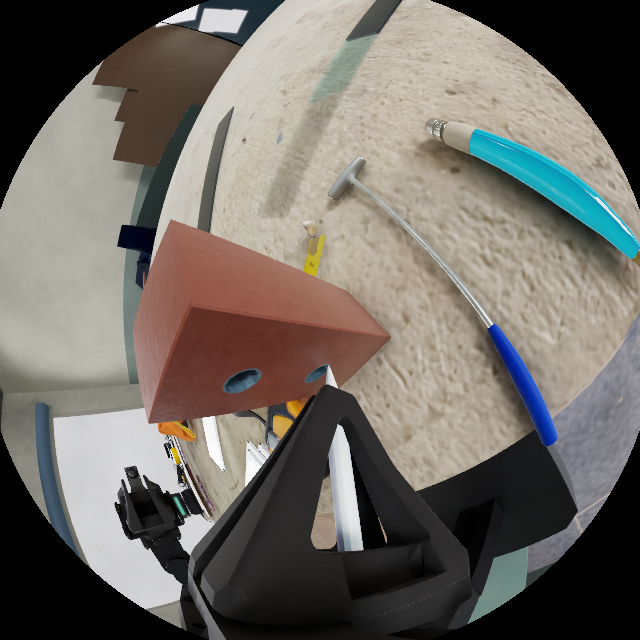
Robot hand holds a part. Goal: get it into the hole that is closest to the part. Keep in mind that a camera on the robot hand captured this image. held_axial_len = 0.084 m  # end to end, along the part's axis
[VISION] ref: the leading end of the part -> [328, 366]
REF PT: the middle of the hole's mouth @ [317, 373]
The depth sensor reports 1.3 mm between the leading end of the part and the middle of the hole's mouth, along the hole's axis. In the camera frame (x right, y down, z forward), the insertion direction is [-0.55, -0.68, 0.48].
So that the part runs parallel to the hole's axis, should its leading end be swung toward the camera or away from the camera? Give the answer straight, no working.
toward
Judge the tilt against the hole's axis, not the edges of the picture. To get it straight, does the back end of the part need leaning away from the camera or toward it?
Away from the camera
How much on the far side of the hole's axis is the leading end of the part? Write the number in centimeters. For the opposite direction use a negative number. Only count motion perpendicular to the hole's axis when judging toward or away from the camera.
-0.3
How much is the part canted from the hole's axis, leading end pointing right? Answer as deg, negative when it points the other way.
23.2
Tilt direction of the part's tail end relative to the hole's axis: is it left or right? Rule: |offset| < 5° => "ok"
left
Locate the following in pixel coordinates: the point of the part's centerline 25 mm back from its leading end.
[334, 415]
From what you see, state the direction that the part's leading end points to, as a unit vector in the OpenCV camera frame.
[-0.07, -0.63, 0.77]
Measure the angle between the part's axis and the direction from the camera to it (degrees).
50.9
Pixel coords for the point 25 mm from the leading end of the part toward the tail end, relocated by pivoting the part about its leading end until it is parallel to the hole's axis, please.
[362, 410]
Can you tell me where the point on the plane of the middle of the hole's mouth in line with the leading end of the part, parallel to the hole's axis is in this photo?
[327, 364]
